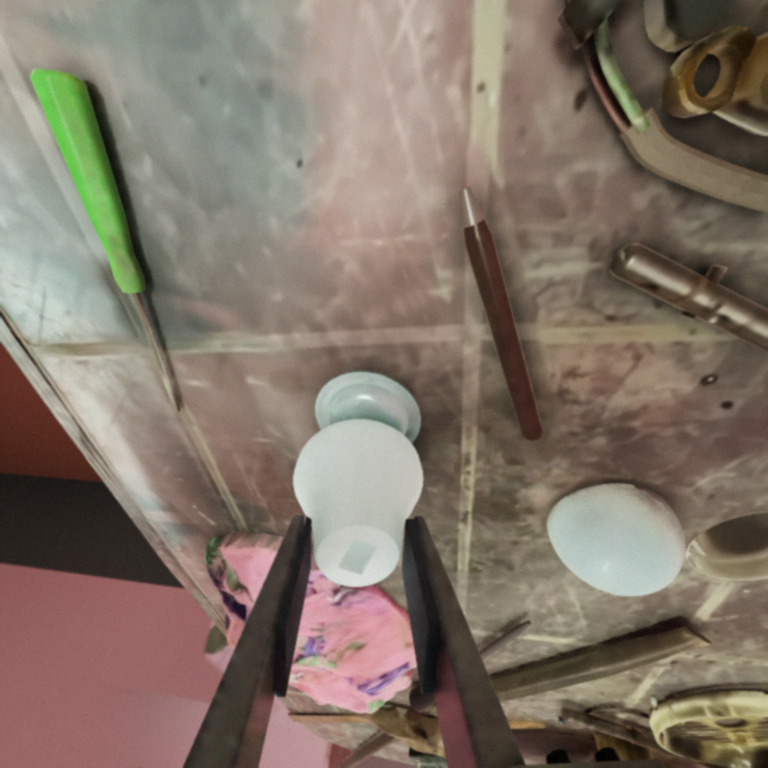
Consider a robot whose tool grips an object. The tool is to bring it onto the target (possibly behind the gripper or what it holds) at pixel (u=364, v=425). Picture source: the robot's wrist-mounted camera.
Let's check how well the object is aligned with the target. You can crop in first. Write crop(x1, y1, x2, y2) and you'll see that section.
crop(240, 400, 500, 660)
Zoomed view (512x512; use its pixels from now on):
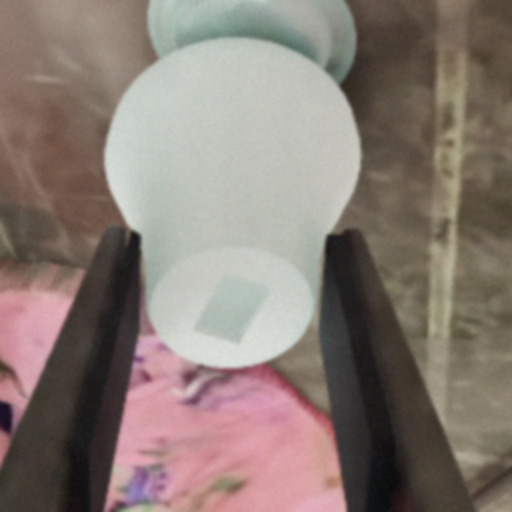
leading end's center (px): (234,143)
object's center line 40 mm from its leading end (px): (232,277)
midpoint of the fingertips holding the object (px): (233,281)
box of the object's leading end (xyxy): [112, 35, 353, 237]
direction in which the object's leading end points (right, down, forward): [-0.06, -0.36, 0.93]
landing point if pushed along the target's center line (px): (241,116)

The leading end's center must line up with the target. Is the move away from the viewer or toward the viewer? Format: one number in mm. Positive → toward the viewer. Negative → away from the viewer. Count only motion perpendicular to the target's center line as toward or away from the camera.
21

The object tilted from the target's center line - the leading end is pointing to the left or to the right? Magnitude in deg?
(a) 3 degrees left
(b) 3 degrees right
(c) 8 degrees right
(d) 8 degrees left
d

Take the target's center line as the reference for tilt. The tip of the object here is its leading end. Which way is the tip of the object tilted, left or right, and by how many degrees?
Left, 8 degrees

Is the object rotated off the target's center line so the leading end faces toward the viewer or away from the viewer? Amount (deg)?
away, 13 degrees

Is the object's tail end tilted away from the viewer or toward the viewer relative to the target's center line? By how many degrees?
toward, 13 degrees

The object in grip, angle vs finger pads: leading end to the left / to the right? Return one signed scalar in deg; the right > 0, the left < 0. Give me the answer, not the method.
0
